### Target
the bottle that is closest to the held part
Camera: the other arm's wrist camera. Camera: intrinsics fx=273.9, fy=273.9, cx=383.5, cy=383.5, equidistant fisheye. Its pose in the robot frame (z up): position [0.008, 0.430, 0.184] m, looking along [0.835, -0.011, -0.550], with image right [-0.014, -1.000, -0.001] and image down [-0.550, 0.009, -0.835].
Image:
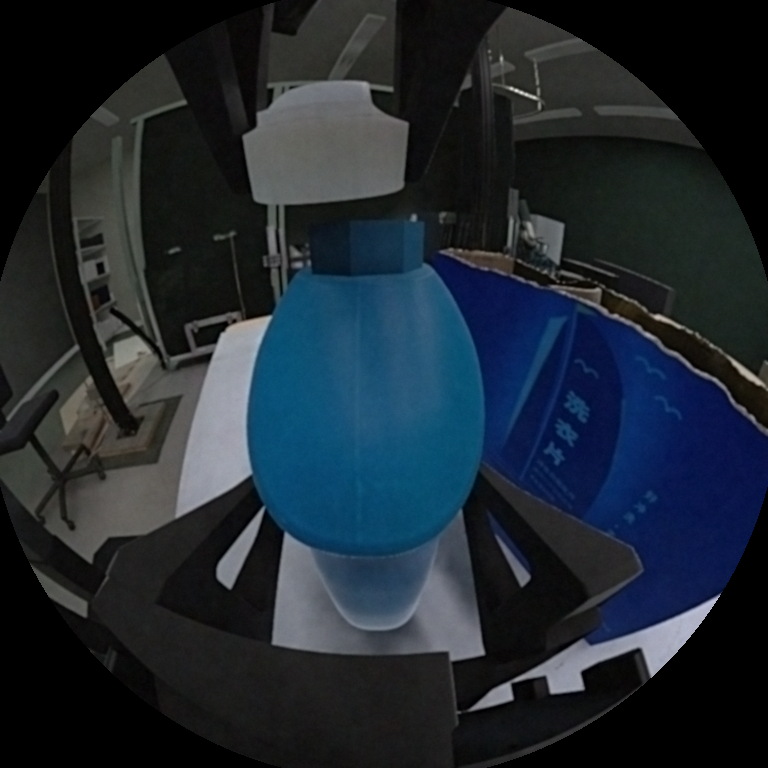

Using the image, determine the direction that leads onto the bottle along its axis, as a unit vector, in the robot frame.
[0.00, 0.00, -1.00]
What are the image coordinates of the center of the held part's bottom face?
(328, 184)
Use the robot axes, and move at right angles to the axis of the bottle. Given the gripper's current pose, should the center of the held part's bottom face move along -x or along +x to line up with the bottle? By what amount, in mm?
Hard to tell from this view: probably between 1.0 mm +x and 17.0 mm +x. A closer look or another angle would help.
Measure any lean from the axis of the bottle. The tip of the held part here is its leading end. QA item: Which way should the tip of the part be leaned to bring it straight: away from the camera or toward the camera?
The tip should be leaned 20° toward the camera.
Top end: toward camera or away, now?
toward
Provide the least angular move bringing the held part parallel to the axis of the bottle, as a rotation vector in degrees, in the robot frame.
[-2, 20, 0]
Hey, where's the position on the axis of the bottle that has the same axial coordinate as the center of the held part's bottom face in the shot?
(362, 184)
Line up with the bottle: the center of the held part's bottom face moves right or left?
right
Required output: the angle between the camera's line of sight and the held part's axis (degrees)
78°
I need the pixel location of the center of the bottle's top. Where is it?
(363, 221)
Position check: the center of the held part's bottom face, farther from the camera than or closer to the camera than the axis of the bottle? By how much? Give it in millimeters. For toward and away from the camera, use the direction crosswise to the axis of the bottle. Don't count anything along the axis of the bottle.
Can't tell exactly from this view: probably between 8.0 mm closer and 8.0 mm farther. A closer look or another angle would help.
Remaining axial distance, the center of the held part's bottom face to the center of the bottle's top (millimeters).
8.8 mm
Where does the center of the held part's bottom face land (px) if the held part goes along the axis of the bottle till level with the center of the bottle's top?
(329, 222)
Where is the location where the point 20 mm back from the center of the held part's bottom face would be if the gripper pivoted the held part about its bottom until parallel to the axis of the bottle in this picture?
(328, 104)
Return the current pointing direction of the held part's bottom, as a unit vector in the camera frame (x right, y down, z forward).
[-0.04, 0.59, 0.81]
